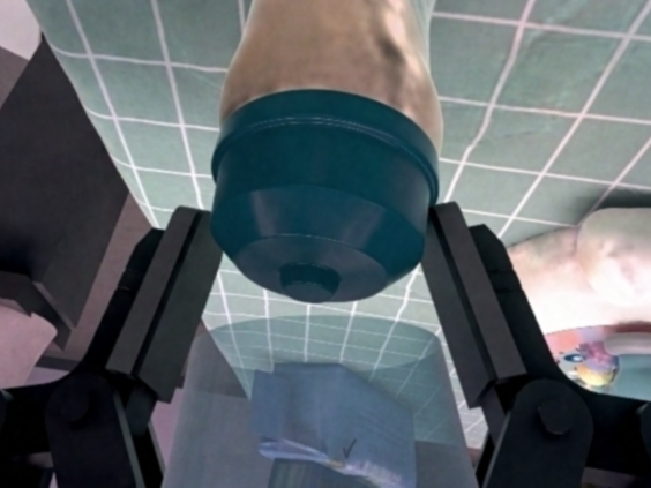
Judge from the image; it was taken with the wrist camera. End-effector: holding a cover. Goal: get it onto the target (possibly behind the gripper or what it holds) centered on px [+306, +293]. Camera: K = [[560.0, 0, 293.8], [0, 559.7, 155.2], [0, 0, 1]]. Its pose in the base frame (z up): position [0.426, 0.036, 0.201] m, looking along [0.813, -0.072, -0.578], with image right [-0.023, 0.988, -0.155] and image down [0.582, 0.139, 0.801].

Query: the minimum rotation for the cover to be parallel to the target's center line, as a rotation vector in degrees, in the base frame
[9, -4, 0]
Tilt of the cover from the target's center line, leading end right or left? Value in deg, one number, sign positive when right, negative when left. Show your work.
Leading end at (315, 349)
20 mm back along its center line: (317, 466)
If it were straight, that would be at (300, 464)
The difference has a component of 18.0 px right
At about 5.74 px/mm, that's 18.0 / 5.74 = 3.1 mm
Its back end leans asin(3.1 / 20) = 9° that way, so its leading end points left
So: -9
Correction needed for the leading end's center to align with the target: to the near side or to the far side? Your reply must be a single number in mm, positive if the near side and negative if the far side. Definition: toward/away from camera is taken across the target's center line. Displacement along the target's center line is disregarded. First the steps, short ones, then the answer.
Leading end at (315, 349), target at (306, 293)
Gap along the axis ≈ 7.2 mm
Pushed straight on, it lands at (320, 313)
Its miss has a component of 17.6 px to the far side
Scale that way ≈ 1.89 px/mm
Offset = 17.6 / 1.89 = 9.3 mm
So: 9.3
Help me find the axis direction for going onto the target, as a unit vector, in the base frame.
[0.00, 0.00, -1.00]
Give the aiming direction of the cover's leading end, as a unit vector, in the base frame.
[-0.07, -0.16, -0.99]
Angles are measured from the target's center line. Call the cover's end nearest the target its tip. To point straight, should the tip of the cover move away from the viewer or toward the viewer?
away
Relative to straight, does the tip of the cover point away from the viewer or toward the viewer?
toward
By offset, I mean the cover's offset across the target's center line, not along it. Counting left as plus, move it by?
3.2 mm
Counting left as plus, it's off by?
-3.2 mm
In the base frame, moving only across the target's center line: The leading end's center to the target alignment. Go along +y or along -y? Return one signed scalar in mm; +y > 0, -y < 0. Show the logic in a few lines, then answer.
Move right ≈ -3.2 mm, along [0.00, 1.00, 0.00]
Move to the far side ≈ -9.3 mm, along [1.00, 0.00, 0.00]
y: -3.2 × 1.0 + -9.3 × 0.0 = -3.2 mm
So: -3.2
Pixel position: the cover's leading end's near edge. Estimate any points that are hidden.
(324, 314)
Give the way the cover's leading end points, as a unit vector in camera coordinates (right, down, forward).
[0.00, -0.85, 0.52]
